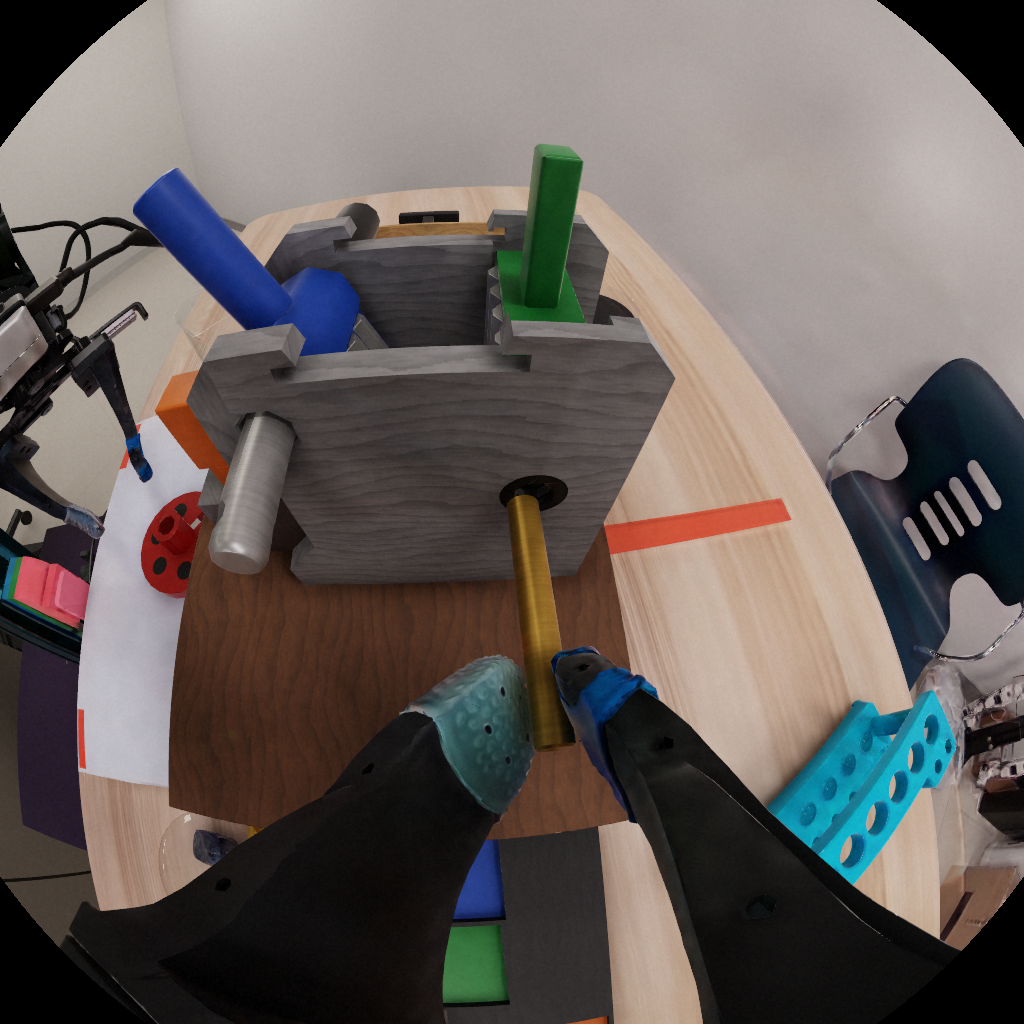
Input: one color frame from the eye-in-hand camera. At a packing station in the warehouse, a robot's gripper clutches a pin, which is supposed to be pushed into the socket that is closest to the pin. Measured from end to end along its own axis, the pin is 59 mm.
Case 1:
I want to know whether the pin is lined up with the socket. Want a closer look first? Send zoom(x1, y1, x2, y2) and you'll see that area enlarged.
zoom(430, 460, 600, 630)
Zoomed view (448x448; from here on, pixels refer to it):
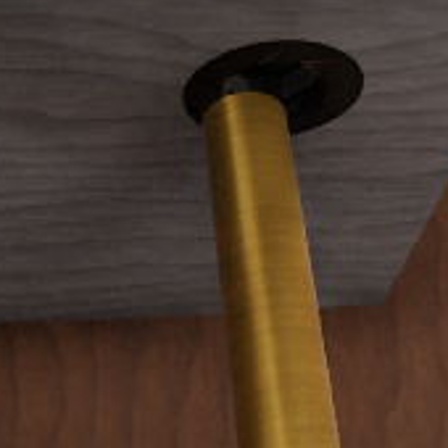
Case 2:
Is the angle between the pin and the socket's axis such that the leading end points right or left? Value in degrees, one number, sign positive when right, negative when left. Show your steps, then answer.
Leading end at (243, 114)
30 mm back along its center line: (282, 401)
If it were straight, that would be at (270, 420)
The difference has a component of 14.8 px right
At about 12.1 px/mm, that's 14.8 / 12.1 = 1.2 mm
Its back end leans asin(1.2 / 30) = 2° that way, so its leading end points left
Answer: -2
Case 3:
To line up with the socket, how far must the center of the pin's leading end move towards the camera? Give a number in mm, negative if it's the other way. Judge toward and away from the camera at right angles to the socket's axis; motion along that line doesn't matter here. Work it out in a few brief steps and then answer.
Leading end at (243, 114), socket at (274, 90)
Gap along the axis ≈ 3.4 mm
Pushed straight in, it lands at (240, 84)
Its miss has a component of 10.0 px closer to the camera
Scale that way ≈ 5.41 px/mm
Offset = 10.0 / 5.41 = 1.8 mm
Answer: -1.8
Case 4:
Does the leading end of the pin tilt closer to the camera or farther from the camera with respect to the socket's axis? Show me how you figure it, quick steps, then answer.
If it were straight, the pin would be seen about 59° from end-on
It's seen about 51° from end-on
Its back end leans 59 - 51 = 8° closer to the camera, so its leading end points farther from the camera
Answer: Farther
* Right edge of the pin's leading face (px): (284, 109)
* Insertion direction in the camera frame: [-0.06, -0.87, 0.49]
